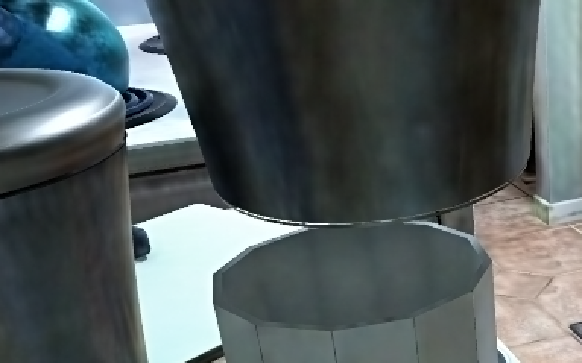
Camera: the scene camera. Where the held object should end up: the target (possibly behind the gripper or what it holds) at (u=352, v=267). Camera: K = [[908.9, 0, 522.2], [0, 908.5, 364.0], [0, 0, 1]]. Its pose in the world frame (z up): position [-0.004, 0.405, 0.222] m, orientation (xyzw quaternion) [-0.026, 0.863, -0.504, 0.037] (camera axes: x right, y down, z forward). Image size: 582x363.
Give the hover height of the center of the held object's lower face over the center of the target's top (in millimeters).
14.1 mm
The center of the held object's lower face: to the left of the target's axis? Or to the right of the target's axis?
Right
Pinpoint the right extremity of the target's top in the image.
(489, 252)
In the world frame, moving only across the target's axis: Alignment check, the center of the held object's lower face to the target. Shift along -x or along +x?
+x
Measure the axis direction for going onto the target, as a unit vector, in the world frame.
[0.00, 0.00, -1.00]
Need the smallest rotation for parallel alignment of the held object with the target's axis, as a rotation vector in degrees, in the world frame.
[4, 0, 0]
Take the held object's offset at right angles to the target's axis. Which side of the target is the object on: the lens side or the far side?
the far side
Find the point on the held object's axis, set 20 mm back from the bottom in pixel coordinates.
(356, 27)
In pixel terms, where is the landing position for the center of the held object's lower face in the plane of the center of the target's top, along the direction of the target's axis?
(384, 246)
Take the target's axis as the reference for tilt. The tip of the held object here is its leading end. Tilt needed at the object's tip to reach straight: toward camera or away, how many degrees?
Toward, 4.3°
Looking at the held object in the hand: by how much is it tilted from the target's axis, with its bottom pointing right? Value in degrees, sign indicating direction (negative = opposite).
+1.0
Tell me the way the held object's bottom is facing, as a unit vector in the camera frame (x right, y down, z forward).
[0.04, 0.83, 0.56]
